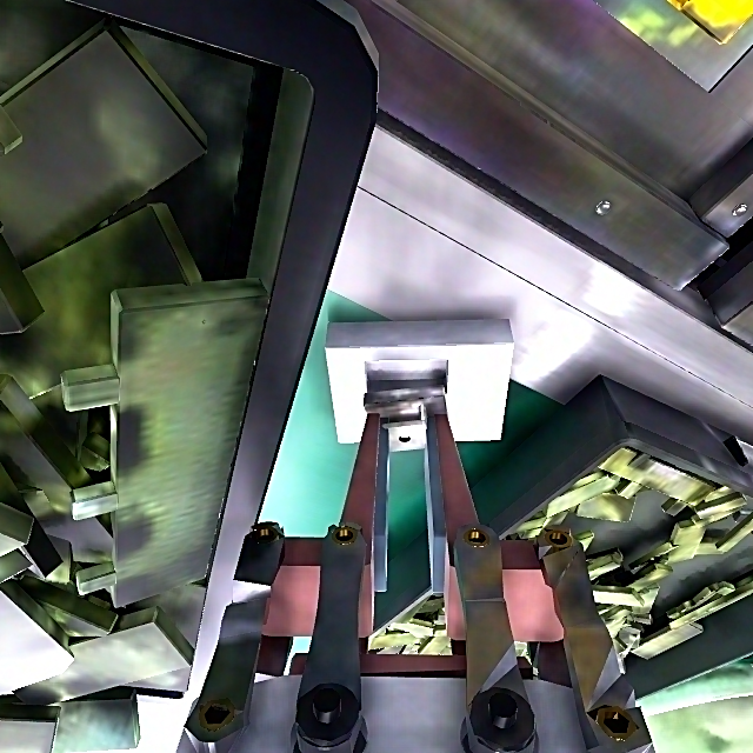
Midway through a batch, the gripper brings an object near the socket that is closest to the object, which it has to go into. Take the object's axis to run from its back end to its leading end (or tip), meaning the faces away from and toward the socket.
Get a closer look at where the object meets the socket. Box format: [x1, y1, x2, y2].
[330, 340, 510, 520]
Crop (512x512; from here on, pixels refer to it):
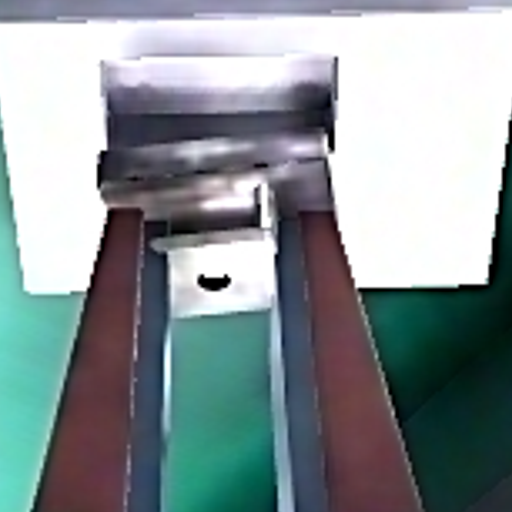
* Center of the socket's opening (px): [219, 108]
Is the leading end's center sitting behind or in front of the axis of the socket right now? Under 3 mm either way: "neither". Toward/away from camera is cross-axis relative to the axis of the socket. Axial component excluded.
neither
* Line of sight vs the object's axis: 48 degrees
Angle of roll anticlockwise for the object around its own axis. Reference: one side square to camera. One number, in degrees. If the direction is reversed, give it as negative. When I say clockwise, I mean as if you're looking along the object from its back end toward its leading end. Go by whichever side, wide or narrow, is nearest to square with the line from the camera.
+8
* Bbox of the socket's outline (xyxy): [97, 53, 339, 160]
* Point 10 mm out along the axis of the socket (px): [220, 168]
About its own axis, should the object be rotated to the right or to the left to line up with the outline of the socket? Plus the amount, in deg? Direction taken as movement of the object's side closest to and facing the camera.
Right, 8 degrees
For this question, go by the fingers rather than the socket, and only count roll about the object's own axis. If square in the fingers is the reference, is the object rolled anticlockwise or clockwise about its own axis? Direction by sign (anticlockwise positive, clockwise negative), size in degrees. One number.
+9
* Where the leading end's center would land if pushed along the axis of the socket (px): [218, 121]
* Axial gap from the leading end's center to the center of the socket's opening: 10.4 mm
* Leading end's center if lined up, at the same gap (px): [220, 170]
